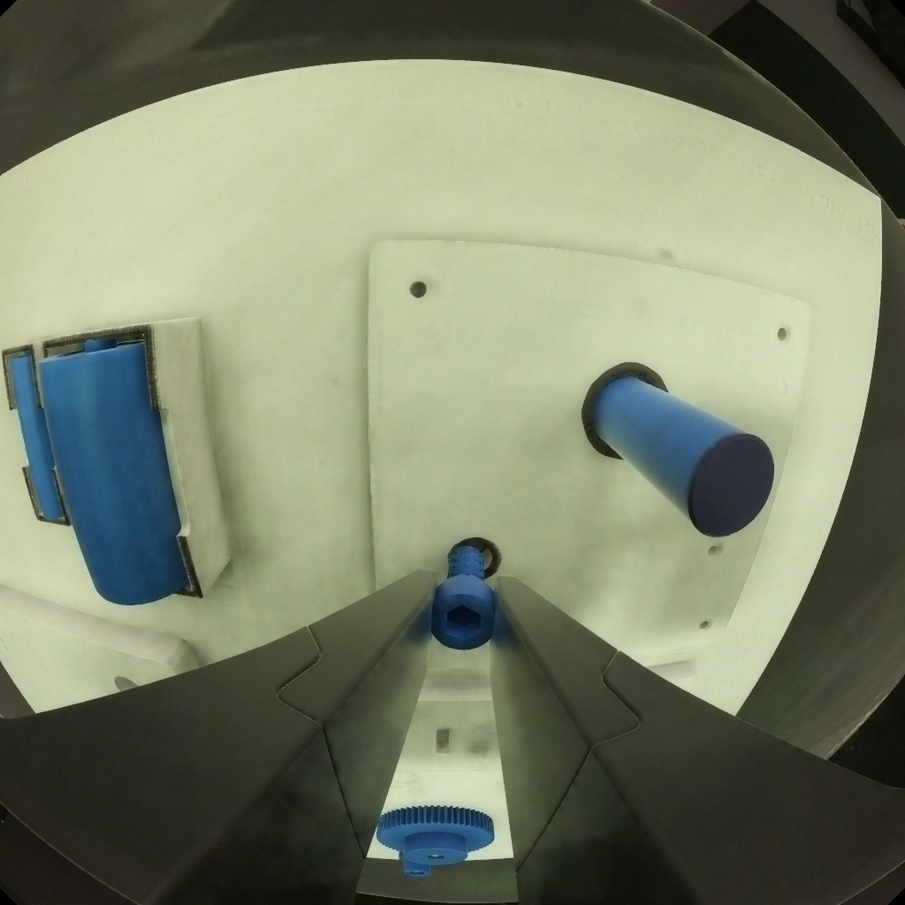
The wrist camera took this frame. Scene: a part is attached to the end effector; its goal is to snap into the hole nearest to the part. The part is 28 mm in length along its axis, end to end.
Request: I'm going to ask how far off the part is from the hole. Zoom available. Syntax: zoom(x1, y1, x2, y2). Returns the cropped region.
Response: zoom(370, 490, 550, 670)
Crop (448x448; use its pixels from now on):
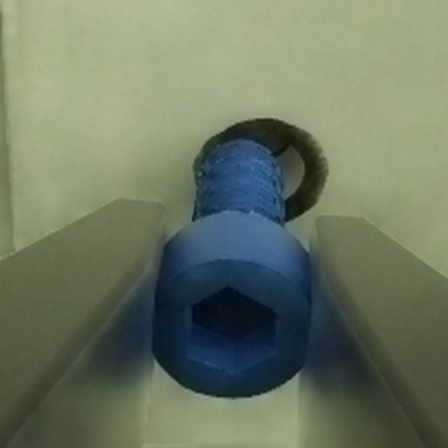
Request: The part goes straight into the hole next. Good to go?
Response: No. Swing the part's tail end 4° right and 10° away from the camera, pivoting on its leading end. Move the part 1.8 mm right and 1.0 mm away from the camera. Then guide it straight in.
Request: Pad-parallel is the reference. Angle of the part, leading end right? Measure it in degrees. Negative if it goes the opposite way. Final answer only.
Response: 0
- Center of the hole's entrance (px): (260, 175)
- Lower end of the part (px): (241, 177)
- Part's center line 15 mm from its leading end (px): (236, 250)
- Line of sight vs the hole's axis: 34°
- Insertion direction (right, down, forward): [-0.03, -0.33, 0.94]
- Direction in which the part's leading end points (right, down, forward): [0.06, -0.17, 0.98]
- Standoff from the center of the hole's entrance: 1.6 mm
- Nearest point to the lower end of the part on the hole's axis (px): (261, 184)
